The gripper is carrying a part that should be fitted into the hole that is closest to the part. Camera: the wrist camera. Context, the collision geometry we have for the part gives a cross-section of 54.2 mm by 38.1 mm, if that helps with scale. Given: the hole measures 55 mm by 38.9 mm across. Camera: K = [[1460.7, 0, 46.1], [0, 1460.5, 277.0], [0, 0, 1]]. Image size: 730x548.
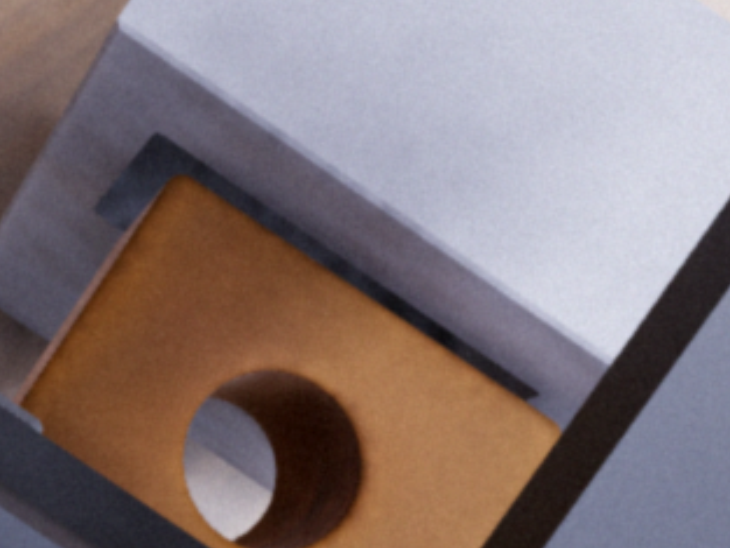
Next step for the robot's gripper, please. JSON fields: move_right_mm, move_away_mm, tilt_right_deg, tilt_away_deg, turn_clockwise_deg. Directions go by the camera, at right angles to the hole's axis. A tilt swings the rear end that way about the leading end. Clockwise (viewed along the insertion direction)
{"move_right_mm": -5.0, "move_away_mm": 2.4, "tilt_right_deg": 1, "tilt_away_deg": -3, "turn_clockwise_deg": 2}
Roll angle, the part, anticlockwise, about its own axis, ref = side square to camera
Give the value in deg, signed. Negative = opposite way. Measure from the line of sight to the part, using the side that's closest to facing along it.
-10
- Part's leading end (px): (325, 319)
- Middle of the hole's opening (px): (295, 293)
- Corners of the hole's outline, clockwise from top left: (156, 130), (542, 395), (408, 426), (91, 210)
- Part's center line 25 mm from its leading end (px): (222, 484)
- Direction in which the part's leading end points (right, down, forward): [0.55, -0.81, 0.19]
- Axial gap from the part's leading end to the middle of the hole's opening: 1.7 mm
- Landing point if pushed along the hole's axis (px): (332, 308)
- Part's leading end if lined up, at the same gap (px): (288, 304)
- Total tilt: 4°
